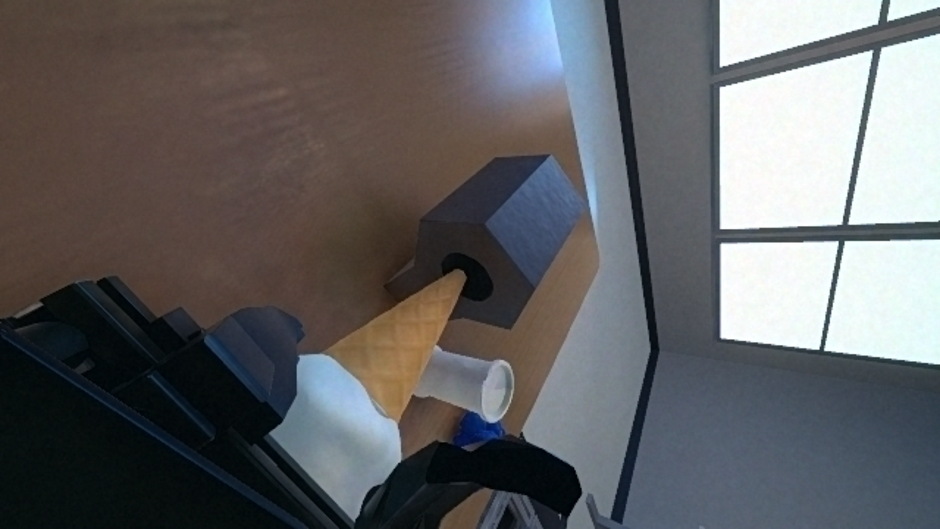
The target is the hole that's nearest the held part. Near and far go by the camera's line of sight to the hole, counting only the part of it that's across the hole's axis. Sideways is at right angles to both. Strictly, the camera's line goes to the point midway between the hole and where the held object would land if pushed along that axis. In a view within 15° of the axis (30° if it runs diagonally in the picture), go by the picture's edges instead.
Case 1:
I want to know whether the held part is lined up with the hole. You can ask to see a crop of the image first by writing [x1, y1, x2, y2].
[270, 140, 630, 500]
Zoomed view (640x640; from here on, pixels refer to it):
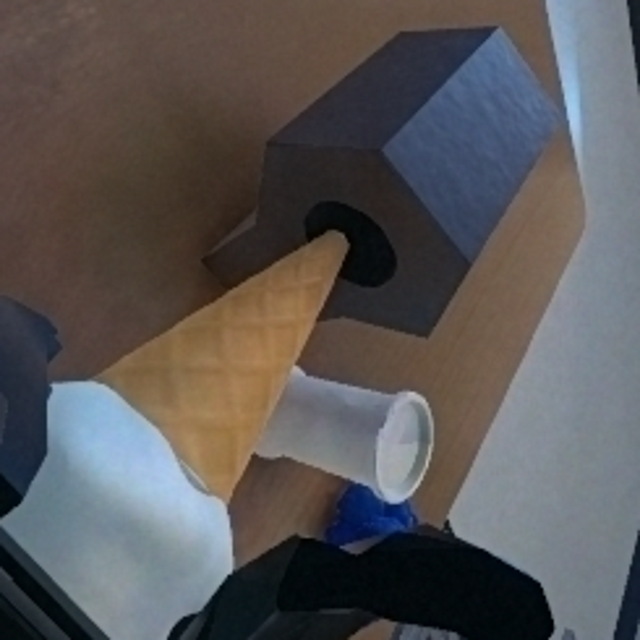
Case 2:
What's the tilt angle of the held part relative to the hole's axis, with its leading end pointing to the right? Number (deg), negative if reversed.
0
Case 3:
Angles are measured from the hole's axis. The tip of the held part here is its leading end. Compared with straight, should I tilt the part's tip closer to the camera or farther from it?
Farther from the camera.
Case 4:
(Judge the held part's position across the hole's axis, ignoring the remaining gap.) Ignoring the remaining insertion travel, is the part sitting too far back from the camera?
No.
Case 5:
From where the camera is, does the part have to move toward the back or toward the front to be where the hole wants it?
back
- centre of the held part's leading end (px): (341, 237)
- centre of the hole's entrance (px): (348, 245)
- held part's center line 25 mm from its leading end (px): (264, 323)
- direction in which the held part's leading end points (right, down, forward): [0.54, -0.61, 0.58]
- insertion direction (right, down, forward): [0.51, -0.58, 0.64]
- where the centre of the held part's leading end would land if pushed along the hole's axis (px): (350, 226)
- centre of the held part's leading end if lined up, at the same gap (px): (339, 256)
